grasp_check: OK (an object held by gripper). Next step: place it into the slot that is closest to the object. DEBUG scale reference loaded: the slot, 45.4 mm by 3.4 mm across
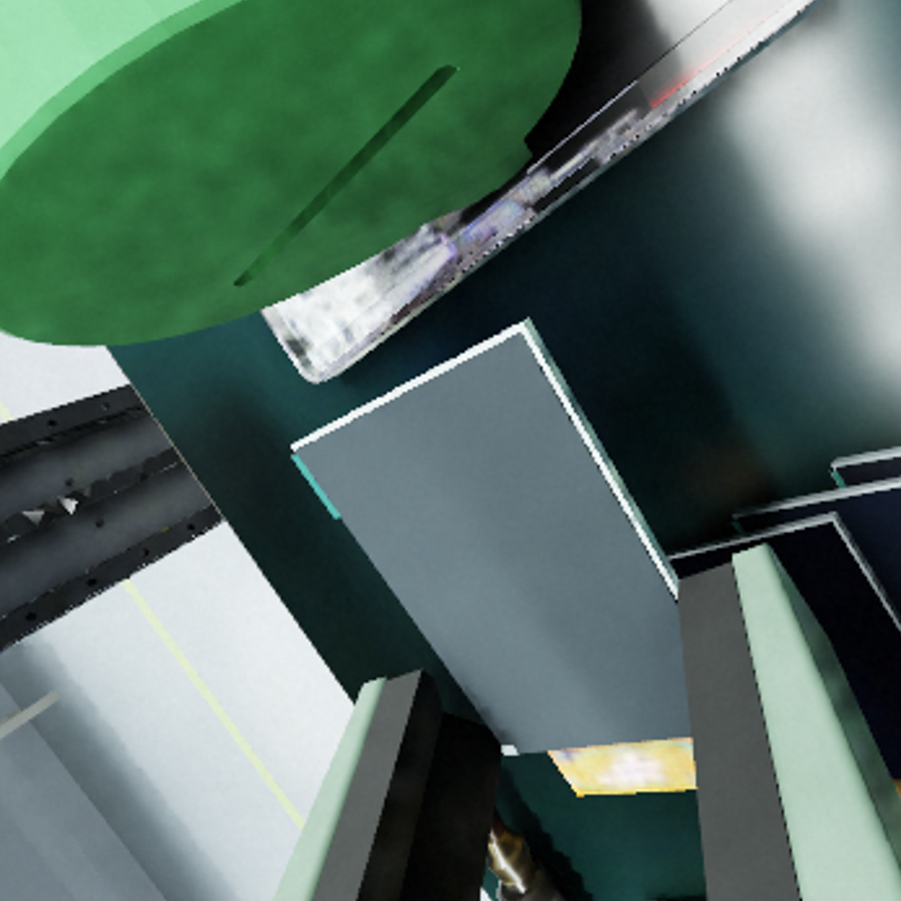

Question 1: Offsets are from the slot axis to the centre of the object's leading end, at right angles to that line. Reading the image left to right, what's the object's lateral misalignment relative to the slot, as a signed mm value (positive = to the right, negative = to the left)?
-7 mm
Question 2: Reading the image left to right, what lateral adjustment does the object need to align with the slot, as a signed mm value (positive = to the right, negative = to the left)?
+7 mm
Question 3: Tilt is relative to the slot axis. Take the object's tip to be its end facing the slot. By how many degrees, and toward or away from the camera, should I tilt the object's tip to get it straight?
6 degrees, away from the camera.
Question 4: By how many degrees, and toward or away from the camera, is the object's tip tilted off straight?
6 degrees, toward the camera.
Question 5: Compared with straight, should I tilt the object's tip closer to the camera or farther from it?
Farther from the camera.
